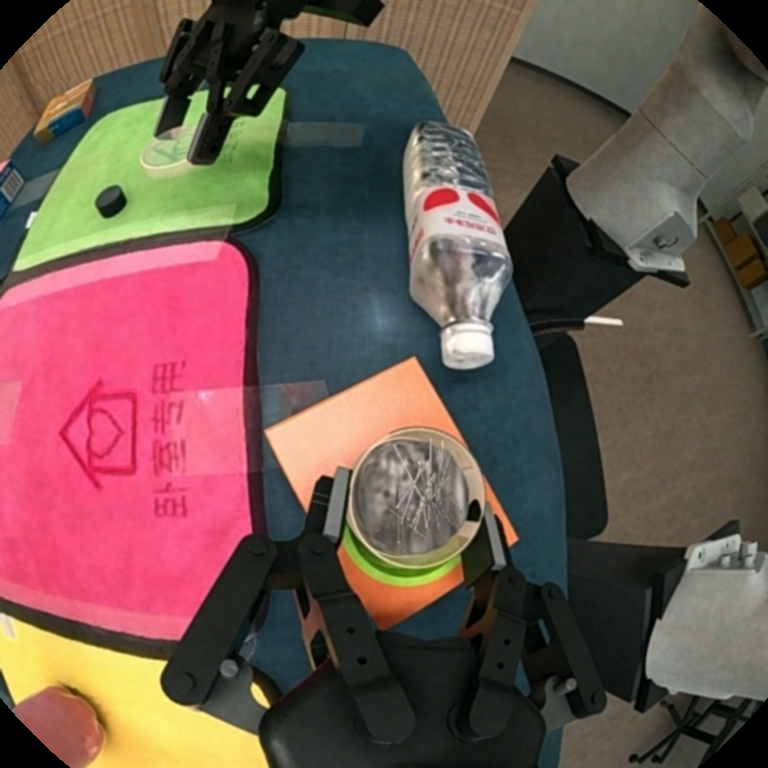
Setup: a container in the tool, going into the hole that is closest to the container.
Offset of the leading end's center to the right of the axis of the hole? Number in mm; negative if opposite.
-4.5
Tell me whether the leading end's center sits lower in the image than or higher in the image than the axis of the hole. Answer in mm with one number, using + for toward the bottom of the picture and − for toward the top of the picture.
-10.1
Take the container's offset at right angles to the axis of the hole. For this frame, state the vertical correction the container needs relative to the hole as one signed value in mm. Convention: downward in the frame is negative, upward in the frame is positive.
-10.1 mm
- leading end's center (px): (404, 497)
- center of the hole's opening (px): (411, 517)
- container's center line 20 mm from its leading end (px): (417, 498)
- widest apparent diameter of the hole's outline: 124 px
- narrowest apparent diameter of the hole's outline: 119 px
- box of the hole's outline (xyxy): [348, 455, 469, 577]
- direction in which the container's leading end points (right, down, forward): [-0.21, 0.30, 0.93]
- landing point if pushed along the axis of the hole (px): (402, 497)
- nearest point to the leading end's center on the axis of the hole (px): (414, 518)
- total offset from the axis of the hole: 11.1 mm
